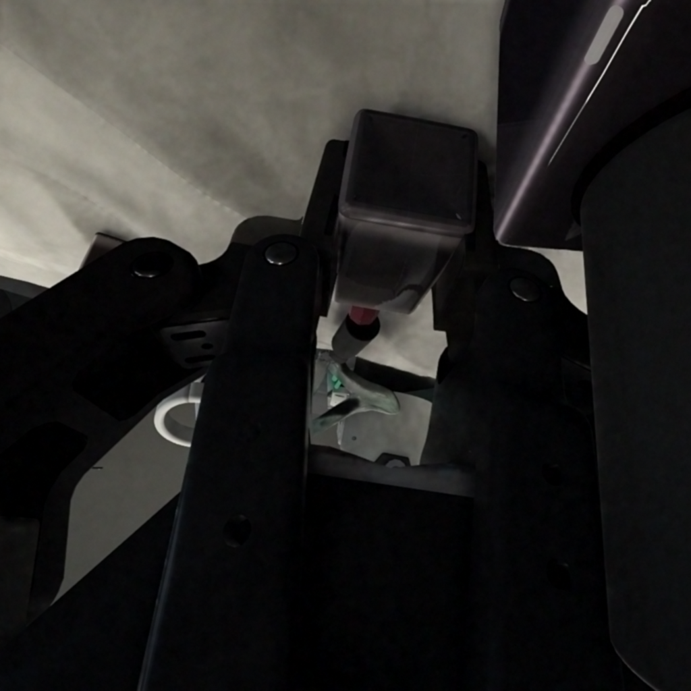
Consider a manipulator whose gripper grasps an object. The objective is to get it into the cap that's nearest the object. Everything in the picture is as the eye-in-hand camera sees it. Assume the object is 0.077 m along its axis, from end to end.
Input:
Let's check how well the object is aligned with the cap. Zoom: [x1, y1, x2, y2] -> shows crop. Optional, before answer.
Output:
[300, 250, 420, 370]
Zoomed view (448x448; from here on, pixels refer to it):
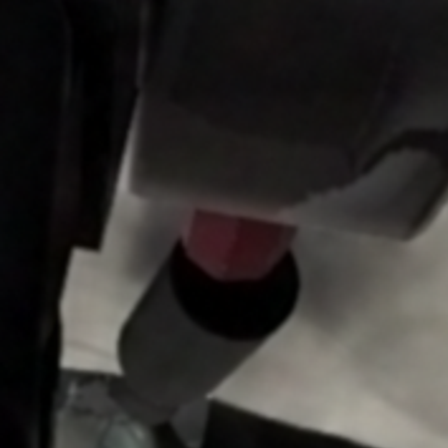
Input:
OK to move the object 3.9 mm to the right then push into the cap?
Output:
Not yet. Tilt the object's rear end 8.5° to the right, pivoting on its leading end. Then make that move, and push it straight in.
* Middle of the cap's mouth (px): [235, 275]
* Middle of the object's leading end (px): [235, 230]
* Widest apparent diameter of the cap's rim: 115 px
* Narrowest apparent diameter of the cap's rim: 104 px
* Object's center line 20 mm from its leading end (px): [262, 153]
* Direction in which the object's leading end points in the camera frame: [-0.08, 0.28, 0.96]
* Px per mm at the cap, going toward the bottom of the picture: 7.6
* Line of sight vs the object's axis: 23.4°
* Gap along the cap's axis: 13.0 mm
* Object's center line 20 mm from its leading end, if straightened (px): [292, 155]
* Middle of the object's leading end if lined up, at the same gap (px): [267, 237]
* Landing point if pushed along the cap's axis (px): [205, 269]
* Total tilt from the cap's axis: 8.5°
